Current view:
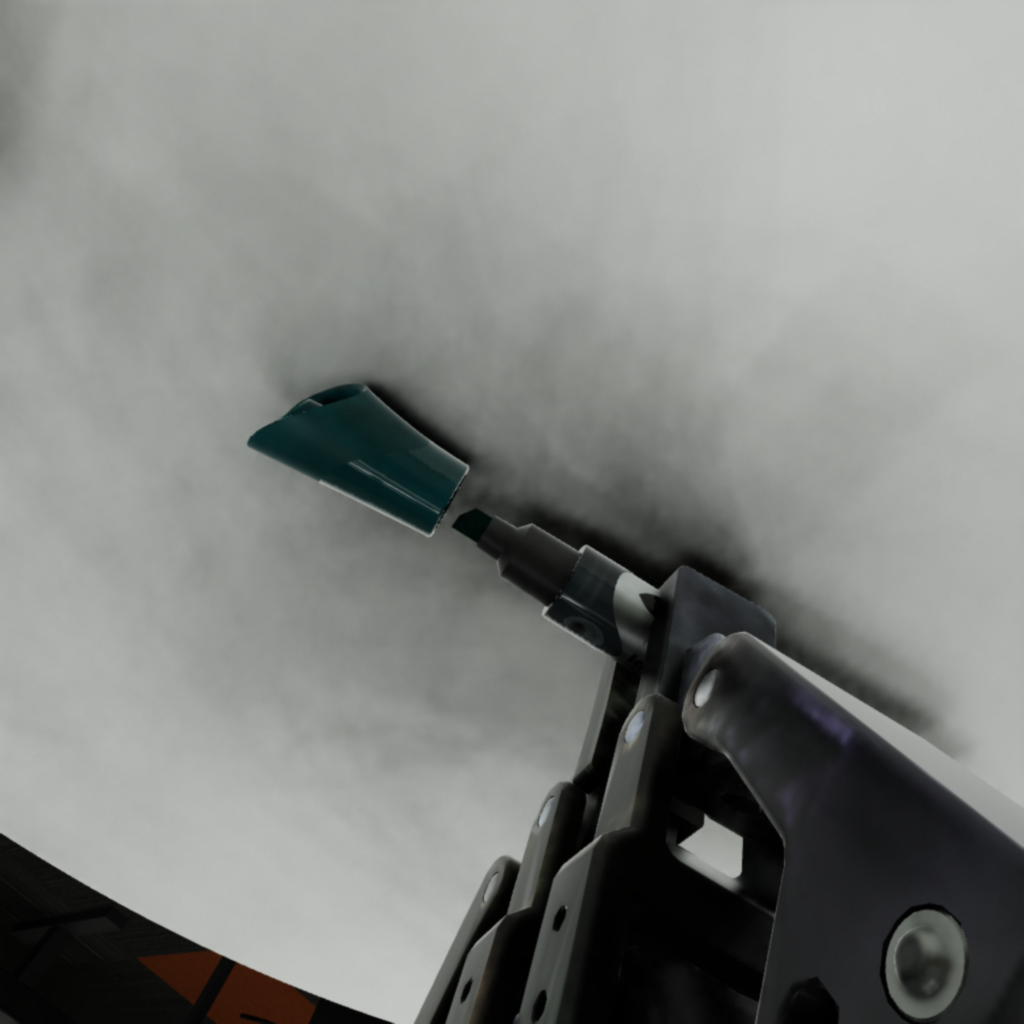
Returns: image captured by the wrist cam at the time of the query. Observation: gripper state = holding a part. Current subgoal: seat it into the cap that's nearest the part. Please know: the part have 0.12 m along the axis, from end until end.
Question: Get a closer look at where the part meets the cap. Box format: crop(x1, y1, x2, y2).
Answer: crop(400, 440, 620, 660)
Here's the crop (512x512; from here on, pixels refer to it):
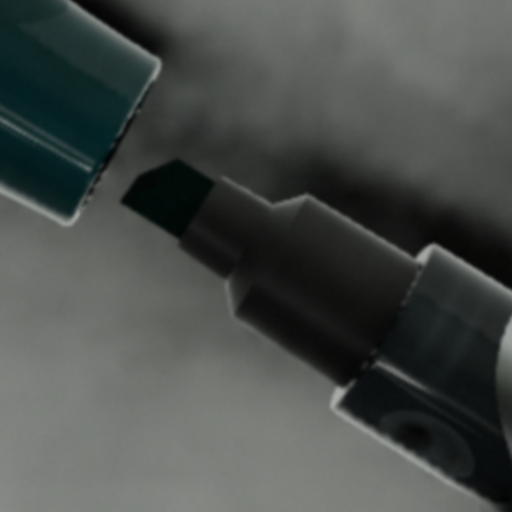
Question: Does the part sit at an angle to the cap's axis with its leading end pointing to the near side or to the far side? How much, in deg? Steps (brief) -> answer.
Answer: If it were straight, the part would be seen about 89° from end-on
It's seen about 86° from end-on
Its rear end leans 89 - 86 = 3° to the near side, so its leading end points to the far side
Final answer: far side, 3°
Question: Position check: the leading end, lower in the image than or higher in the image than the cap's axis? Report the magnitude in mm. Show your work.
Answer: Leading end at (133, 178), cap at (116, 144)
Gap along the axis ≈ 2.8 mm
Pushed straight in, it lands at (105, 162)
Its miss has a component of 21.3 px toward the bottom of the picture
Scale that way ≈ 11.73 px/mm
Offset = 21.3 / 11.73 = 1.8 mm
Final answer: lower, 1.8 mm
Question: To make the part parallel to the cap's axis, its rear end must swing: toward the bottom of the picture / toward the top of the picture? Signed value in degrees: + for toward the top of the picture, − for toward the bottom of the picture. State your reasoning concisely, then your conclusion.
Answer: Leading end at (133, 178)
30 mm back along its center line: (435, 366)
If it were straight, that would be at (441, 349)
The difference has a component of 17.0 px toward the bottom of the picture
At about 11.79 px/mm, that's 17.0 / 11.79 = 1.4 mm
Its rear end leans asin(1.4 / 30) = 3° that way, so its leading end points toward the top of the picture
Final answer: 3
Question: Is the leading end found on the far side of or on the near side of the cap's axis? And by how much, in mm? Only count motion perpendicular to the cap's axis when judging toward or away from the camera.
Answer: Can't tell exactly from this view: probably between 17.0 mm to the near side and 8.0 mm to the far side. A closer look or another angle would help.
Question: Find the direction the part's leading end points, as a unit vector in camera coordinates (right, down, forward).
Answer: [-0.85, -0.53, 0.01]
